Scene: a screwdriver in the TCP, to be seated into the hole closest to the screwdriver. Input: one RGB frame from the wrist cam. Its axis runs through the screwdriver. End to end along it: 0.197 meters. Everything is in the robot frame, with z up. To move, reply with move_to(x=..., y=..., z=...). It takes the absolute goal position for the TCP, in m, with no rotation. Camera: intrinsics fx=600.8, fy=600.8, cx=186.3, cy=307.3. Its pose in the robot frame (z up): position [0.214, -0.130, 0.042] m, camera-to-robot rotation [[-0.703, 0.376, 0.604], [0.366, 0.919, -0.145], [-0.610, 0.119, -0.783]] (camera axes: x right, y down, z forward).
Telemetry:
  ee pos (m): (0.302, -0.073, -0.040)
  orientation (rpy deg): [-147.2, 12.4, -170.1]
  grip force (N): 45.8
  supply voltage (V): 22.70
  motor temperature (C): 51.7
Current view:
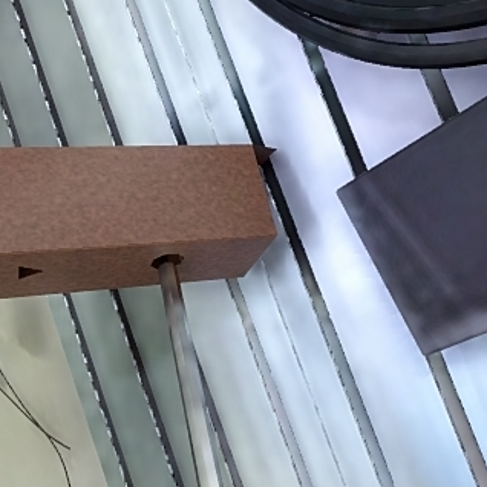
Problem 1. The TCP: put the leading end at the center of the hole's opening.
move_to(x=0.300, y=-0.075, z=-0.039)
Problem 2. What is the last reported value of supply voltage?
22.70 V
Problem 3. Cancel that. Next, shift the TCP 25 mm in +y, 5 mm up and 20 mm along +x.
move_to(x=0.322, y=-0.048, z=-0.035)
